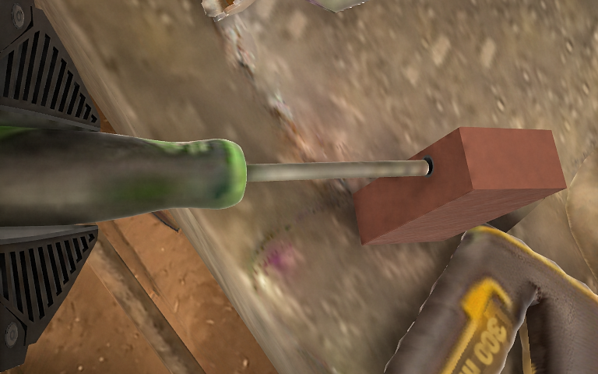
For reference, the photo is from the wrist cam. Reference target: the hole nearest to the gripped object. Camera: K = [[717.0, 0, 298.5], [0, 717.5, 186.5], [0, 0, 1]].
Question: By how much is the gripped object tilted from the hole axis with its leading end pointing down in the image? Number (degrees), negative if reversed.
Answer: 0

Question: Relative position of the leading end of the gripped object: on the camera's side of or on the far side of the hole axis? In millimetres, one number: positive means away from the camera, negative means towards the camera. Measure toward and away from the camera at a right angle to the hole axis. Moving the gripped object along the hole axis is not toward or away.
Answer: -6

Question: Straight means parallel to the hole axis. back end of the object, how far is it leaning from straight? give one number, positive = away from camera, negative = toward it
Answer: +4°

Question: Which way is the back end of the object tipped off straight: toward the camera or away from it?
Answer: The back end is tipped away from the camera.

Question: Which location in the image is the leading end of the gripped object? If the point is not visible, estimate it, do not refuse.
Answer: [425, 167]

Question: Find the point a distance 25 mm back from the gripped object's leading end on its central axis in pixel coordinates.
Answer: [363, 168]

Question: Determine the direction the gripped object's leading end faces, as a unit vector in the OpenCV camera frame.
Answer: [0.92, -0.01, 0.39]

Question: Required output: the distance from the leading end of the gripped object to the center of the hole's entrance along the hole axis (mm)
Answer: 5

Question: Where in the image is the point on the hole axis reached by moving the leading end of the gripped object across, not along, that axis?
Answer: [415, 166]

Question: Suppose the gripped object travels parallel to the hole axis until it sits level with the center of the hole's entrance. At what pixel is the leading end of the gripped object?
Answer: [437, 167]

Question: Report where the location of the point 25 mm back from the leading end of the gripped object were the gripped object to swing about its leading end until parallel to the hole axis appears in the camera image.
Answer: [366, 167]
